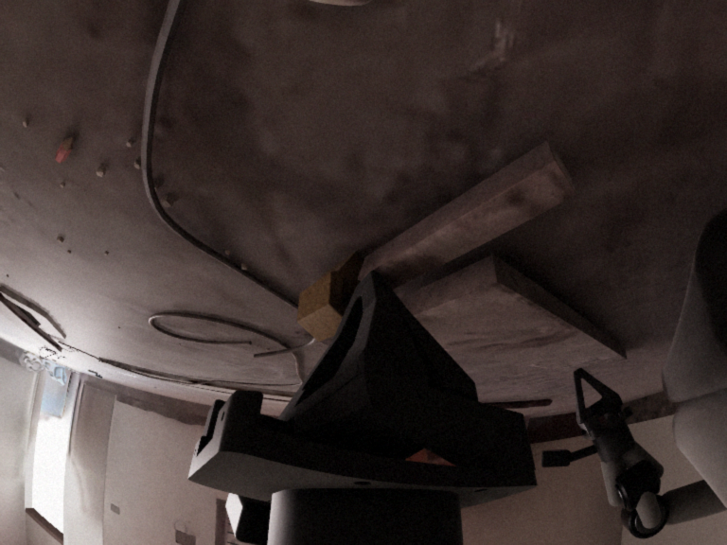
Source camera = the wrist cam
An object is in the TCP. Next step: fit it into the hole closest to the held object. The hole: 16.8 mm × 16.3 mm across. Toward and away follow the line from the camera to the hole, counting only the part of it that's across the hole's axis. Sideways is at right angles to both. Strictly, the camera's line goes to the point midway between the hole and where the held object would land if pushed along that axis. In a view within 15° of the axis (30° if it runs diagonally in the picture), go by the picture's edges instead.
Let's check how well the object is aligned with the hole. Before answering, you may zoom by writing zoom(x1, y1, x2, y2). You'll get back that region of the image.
zoom(300, 200, 440, 340)
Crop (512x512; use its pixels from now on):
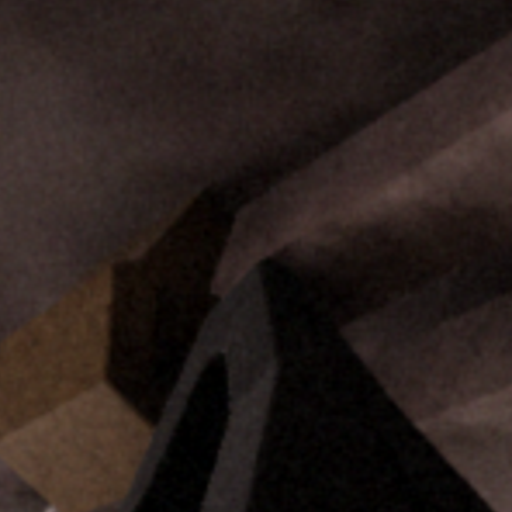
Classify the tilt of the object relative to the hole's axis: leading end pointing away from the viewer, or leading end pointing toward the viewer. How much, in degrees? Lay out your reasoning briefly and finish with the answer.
If it were straight, the object would be seen about 45° from end-on
It's seen about 46° from end-on
Its back end leans 46 - 45 = 1° away from the viewer, so its leading end points toward the viewer
Answer: toward, 1°
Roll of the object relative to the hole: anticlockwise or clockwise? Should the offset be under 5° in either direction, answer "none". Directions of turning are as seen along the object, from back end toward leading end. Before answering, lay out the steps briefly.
Across its leading end, its midline runs from (223, 248) to (306, 310)
Matched to the hole, that would run from (220, 263) to (308, 296)
So it's rolled about 18° clockwise
Answer: clockwise
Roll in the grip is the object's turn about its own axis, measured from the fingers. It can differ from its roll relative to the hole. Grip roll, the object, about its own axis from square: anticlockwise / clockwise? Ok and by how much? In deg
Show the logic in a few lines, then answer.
Across its leading end, its midline runs from (223, 248) to (306, 310)
Square in the fingers, that would run from (221, 254) to (308, 305)
So it's rolled about 8° clockwise
Answer: clockwise, 8°
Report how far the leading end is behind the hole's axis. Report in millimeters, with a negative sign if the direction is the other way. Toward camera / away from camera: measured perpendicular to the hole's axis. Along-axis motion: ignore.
5.7
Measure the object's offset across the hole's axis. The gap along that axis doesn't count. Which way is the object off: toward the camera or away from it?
Away from the camera, 5.7 mm.
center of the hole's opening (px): (201, 350)
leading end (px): (266, 280)
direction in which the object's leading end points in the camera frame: [-0.60, 0.36, 0.71]
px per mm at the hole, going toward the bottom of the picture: 6.8
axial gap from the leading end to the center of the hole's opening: 13.0 mm
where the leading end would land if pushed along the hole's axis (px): (212, 310)
